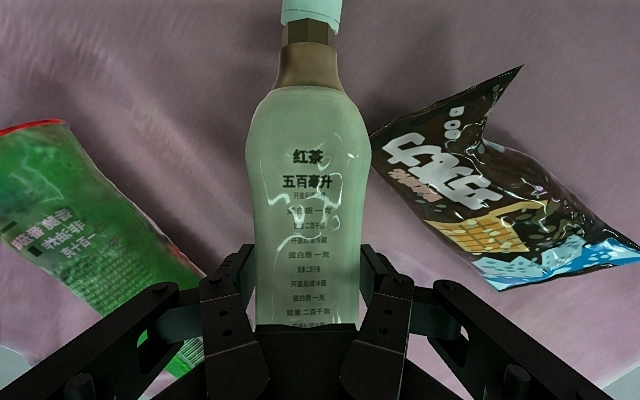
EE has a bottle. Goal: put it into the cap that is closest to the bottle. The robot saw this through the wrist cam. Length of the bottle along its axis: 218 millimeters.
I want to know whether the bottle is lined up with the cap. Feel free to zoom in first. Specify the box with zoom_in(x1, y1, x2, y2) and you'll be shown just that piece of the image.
zoom_in(90, 0, 370, 280)
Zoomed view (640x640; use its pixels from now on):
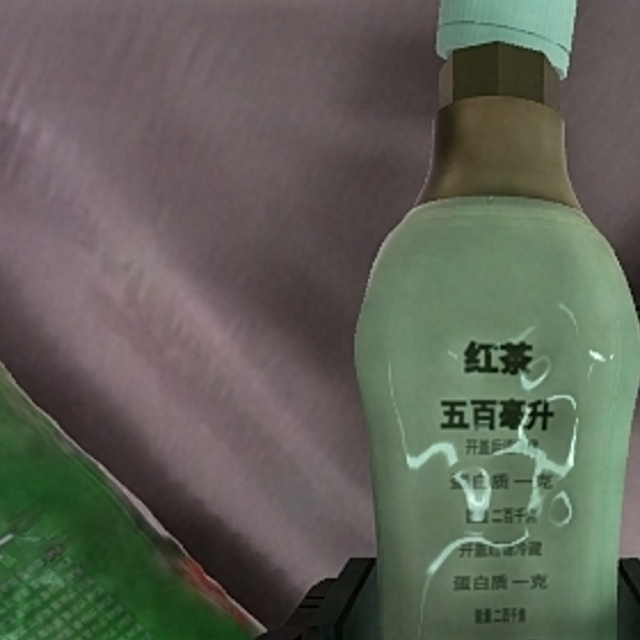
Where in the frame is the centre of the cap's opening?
(501, 65)
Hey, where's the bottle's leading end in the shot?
(499, 73)
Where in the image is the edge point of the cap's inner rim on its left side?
(444, 53)
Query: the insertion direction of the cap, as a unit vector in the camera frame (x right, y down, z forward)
[0.15, -0.92, -0.36]
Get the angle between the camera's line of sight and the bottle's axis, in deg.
65
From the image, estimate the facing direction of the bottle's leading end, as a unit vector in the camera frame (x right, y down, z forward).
[0.01, -0.99, -0.11]
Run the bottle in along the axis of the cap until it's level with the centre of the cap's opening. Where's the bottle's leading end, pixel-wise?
(502, 48)
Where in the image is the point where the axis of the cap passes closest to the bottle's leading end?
(498, 87)
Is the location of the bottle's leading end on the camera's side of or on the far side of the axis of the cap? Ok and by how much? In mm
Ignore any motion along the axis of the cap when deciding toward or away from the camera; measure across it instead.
Unclear from this view: probably between 19.0 mm to the camera's side and 7.0 mm to the camera's side. A closer look or another angle would help.
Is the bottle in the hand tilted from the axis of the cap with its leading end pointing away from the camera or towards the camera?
away
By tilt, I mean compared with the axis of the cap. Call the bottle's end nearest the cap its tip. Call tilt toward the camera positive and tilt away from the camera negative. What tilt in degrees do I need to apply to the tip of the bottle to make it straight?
+16°
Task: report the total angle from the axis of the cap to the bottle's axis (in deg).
17
